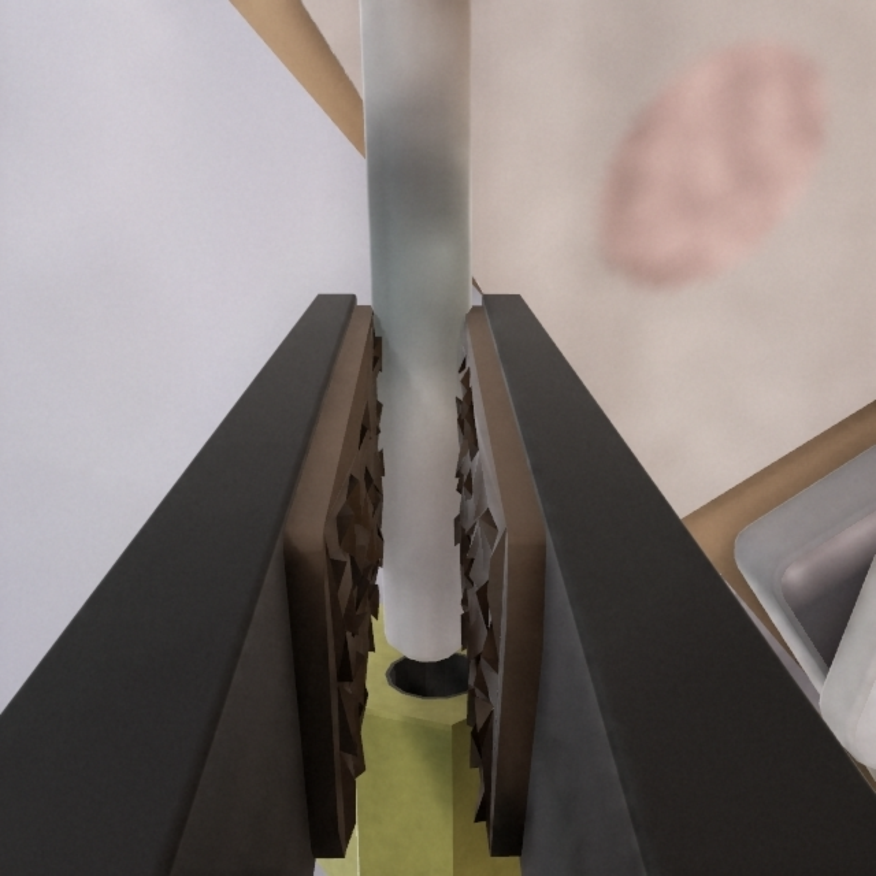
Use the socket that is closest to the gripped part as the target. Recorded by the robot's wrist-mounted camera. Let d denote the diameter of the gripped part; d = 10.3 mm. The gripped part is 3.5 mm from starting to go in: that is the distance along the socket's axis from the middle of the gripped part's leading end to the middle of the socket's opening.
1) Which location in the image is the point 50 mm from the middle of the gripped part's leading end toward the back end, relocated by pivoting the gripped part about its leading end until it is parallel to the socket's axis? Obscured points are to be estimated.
(422, 205)

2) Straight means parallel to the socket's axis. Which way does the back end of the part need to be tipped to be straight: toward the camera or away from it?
The back end needs to be tipped away from the camera.

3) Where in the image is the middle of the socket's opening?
(435, 673)

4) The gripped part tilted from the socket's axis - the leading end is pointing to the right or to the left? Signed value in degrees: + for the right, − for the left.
0

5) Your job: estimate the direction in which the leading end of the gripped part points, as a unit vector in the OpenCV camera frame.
[0.01, 0.96, 0.29]

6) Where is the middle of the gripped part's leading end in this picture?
(428, 646)

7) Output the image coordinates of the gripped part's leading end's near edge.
(428, 670)

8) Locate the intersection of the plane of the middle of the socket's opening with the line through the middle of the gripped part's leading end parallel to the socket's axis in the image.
(428, 673)

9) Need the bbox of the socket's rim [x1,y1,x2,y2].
[390, 652, 480, 696]

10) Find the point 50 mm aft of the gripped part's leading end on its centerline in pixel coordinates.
(419, 201)

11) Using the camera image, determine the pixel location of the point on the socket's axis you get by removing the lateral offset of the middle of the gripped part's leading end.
(435, 646)

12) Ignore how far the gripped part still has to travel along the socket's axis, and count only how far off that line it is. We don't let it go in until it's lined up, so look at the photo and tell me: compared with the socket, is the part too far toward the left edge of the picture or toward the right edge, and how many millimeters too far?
Toward the left edge, 0.8 mm

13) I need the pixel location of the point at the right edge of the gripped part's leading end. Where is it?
(468, 645)

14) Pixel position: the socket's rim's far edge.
(434, 651)
